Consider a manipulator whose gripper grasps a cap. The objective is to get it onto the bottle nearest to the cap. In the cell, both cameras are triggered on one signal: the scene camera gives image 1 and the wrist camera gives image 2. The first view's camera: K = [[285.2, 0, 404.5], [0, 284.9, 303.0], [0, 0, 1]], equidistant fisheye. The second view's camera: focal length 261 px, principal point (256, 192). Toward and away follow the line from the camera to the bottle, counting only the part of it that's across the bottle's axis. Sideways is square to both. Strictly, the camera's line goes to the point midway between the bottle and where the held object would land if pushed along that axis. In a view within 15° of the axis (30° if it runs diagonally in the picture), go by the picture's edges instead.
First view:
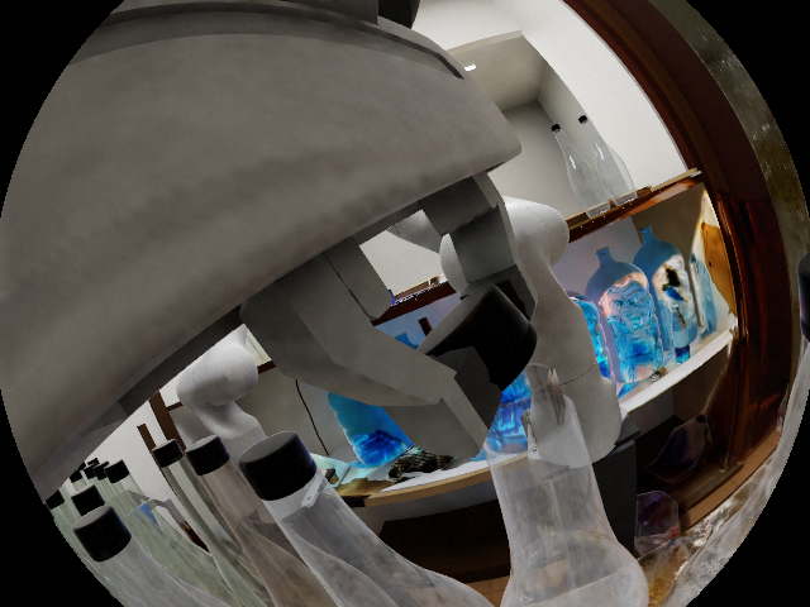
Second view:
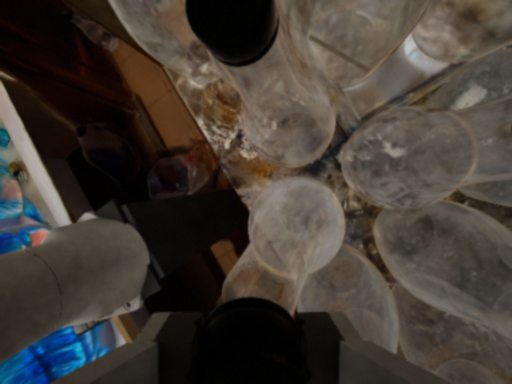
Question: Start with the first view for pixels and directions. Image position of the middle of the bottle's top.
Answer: (513, 383)

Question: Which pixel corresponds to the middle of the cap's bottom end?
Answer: (494, 366)

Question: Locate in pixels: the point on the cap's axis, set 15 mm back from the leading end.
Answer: (457, 328)

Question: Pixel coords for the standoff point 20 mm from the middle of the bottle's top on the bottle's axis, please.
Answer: (488, 318)

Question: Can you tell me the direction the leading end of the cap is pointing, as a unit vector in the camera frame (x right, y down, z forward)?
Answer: [0.71, 0.71, 0.00]

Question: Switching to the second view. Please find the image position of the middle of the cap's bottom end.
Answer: (249, 335)

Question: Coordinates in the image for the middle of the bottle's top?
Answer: (249, 314)

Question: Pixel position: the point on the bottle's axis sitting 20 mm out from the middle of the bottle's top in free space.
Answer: (229, 352)

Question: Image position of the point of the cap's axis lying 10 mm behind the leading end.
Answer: (249, 365)

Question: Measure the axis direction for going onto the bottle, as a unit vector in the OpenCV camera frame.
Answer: [0.23, -0.06, 0.97]

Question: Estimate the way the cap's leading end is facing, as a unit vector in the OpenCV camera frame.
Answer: [-0.02, -0.32, 0.95]

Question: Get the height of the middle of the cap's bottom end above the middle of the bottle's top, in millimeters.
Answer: 7.1 mm

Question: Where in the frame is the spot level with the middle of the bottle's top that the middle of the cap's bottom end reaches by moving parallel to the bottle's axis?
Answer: (254, 323)

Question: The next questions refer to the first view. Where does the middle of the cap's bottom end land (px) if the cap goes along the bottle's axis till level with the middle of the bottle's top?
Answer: (502, 388)

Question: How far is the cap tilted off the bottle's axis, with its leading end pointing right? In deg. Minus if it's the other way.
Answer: 20

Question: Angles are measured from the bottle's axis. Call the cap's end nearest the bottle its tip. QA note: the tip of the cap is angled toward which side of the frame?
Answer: Right

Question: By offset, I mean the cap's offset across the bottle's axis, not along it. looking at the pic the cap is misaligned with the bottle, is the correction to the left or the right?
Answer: to the right

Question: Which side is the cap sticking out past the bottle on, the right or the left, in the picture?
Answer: left
